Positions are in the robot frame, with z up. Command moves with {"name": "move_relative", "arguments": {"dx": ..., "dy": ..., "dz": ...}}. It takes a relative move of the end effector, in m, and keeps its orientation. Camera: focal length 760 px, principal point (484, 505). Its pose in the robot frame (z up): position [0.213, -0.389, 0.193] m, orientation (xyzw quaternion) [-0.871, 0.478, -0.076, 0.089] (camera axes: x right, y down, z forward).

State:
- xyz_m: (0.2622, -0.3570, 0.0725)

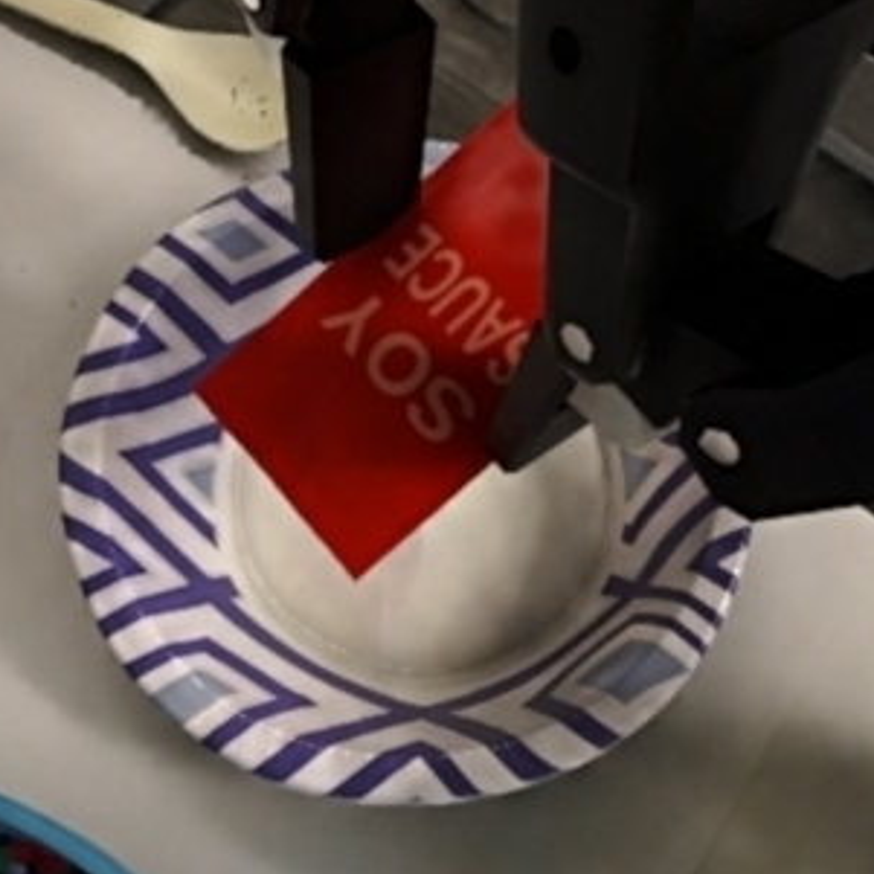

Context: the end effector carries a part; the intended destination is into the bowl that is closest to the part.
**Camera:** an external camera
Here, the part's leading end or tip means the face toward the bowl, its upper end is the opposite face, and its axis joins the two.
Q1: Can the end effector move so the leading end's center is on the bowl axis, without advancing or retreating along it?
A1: {"name": "move_relative", "arguments": {"dx": -0.0117, "dy": 0.0005, "dz": 0.0000}}
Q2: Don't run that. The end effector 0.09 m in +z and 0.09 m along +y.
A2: {"name": "move_relative", "arguments": {"dx": 0.0000, "dy": 0.0900, "dz": 0.0900}}
